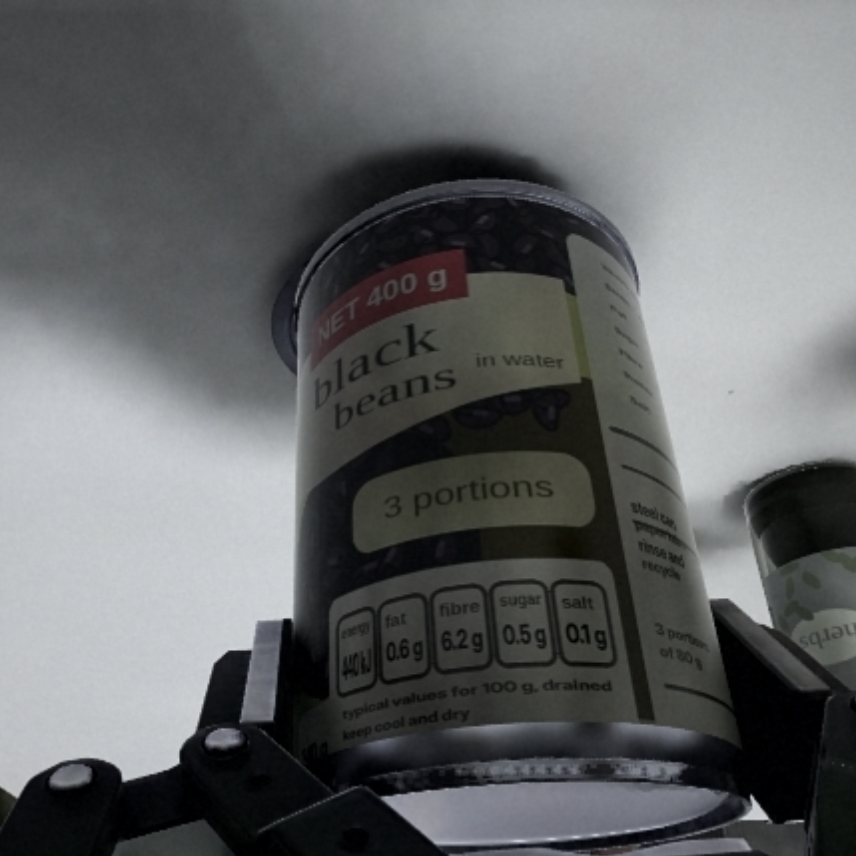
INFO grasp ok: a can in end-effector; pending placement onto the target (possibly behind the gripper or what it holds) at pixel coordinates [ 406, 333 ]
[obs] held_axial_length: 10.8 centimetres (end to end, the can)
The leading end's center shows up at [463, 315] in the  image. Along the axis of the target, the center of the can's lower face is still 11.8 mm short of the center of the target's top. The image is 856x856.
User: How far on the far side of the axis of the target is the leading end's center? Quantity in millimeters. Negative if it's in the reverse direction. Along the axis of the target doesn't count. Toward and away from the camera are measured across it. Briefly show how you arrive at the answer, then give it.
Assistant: Leading end at [463, 315], target at [406, 333]
Gap along the axis ≈ 11.8 mm
Pushed straight on, it lands at [459, 274]
Its miss has a component of 53.2 px to the near side
Scale that way ≈ 2.85 px/mm
Offset = 53.2 / 2.85 = 18.7 mm
Answer: -18.7

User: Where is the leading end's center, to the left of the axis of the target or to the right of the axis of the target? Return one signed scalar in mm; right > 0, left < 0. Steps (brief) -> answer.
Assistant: Leading end at [463, 315], target at [406, 333]
Gap along the axis ≈ 11.8 mm
Pushed straight on, it lands at [459, 274]
Its miss has a component of 56.5 px right
Scale that way ≈ 4.22 px/mm
Offset = 56.5 / 4.22 = 13.4 mm
Answer: 13.4

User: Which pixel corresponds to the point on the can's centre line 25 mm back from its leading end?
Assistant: [472, 407]

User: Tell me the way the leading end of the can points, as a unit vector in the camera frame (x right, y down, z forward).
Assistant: [-0.02, -0.88, 0.48]

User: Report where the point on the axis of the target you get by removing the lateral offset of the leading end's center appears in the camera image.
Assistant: [409, 371]

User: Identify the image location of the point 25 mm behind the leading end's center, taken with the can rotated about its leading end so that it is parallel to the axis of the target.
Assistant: [472, 408]
